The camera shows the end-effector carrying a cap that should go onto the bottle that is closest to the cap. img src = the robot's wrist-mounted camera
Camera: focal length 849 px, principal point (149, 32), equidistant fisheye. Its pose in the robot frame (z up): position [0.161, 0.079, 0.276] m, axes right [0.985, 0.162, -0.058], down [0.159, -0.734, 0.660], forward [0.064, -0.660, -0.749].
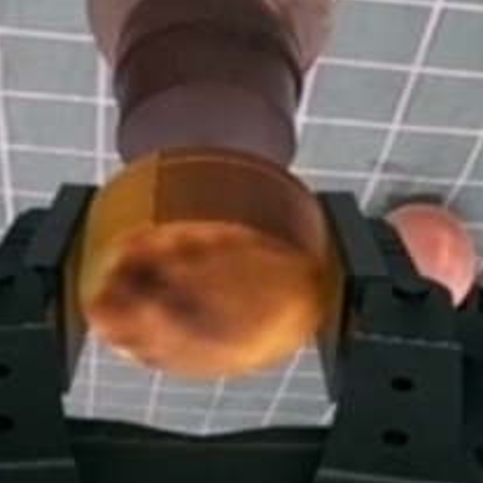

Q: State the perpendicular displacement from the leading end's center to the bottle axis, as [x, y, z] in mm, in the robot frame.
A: [0.6, -3.5, 0.0]
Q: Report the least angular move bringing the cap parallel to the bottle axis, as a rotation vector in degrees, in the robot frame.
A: [10, 3, 0]
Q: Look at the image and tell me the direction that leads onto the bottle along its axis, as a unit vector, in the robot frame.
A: [0.00, 0.00, -1.00]
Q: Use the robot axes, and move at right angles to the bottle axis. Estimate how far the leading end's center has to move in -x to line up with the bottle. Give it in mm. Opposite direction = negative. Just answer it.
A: -0.6
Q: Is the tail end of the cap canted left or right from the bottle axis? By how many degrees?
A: 1° left
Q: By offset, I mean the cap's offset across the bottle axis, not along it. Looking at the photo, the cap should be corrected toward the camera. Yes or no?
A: No
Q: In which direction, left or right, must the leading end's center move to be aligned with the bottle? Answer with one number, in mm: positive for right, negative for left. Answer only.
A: -0.1
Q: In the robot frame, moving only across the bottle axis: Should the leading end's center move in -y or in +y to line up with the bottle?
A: -y
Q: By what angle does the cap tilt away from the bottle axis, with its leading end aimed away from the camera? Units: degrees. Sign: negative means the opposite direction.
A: 10
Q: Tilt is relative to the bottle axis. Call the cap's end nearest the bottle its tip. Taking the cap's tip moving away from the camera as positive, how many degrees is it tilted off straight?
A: 10°
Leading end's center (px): (205, 235)
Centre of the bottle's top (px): (206, 148)
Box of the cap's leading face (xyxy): [89, 144, 323, 310]
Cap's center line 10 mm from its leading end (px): (204, 279)
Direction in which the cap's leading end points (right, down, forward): [0.07, -0.52, 0.85]
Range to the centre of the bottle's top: 16.1 cm
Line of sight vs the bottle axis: 49°
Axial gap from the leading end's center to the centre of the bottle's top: 22.5 mm
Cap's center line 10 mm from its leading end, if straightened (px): (204, 285)
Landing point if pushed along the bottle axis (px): (207, 136)
